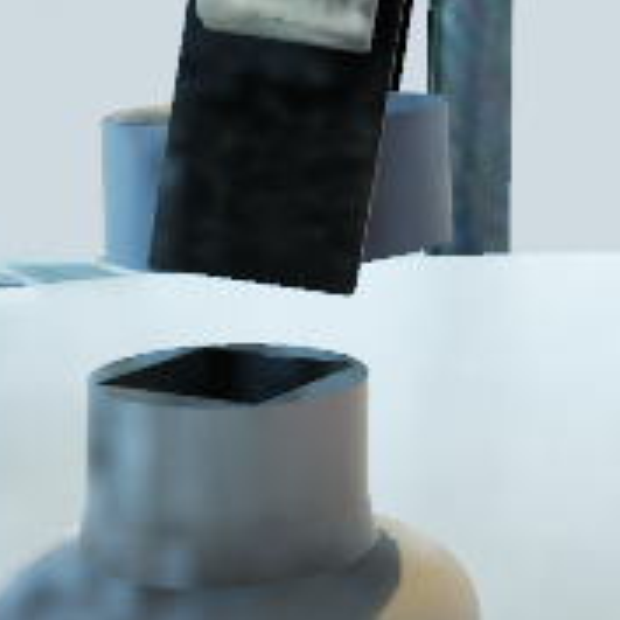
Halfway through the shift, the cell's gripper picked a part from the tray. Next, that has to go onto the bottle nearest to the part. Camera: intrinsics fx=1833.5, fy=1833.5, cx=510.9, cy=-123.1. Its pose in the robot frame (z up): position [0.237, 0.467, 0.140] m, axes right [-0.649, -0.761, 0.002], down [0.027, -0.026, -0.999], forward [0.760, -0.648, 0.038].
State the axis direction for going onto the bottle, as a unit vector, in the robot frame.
[0.00, 0.00, -1.00]
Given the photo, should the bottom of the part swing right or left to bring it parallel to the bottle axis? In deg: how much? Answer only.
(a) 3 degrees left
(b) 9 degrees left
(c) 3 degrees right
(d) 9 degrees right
a
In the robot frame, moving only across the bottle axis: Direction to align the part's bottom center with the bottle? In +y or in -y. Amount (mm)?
+y, 7 mm
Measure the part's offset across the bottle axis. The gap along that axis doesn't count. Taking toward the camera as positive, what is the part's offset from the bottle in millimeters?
-5 mm
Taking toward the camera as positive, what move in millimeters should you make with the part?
5 mm
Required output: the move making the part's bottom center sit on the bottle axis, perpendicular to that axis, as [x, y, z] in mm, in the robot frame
[-0.8, 7.3, 0.0]
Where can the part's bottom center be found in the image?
(281, 242)
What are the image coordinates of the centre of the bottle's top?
(229, 373)
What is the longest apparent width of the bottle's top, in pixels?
283 px
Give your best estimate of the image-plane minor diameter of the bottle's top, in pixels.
64 px
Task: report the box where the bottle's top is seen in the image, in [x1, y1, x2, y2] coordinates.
[86, 343, 369, 408]
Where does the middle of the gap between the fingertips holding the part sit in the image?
(279, 232)
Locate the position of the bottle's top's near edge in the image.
(226, 408)
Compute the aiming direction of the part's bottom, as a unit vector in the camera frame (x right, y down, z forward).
[0.05, 1.00, -0.04]
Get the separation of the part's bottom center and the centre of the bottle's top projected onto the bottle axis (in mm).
14 mm
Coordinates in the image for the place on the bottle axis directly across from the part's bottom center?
(230, 250)
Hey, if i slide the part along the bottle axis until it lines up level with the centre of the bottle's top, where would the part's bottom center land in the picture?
(280, 362)
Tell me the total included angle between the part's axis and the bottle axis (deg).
3 degrees
